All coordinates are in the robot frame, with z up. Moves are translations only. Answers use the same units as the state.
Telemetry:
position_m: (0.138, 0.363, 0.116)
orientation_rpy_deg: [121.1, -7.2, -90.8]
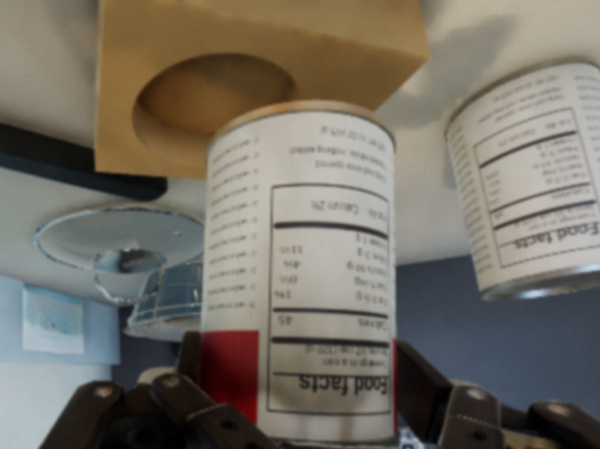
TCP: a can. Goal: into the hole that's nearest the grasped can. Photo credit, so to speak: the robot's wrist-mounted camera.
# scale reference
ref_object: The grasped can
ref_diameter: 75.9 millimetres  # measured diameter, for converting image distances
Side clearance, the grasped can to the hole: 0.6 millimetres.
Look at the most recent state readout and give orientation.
[121.1, -7.2, -90.8]
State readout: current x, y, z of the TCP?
(0.138, 0.363, 0.116)
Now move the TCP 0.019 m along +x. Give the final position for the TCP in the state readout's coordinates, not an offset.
(0.157, 0.363, 0.116)
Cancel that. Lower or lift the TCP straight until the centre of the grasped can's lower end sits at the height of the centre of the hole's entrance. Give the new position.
(0.138, 0.363, 0.087)
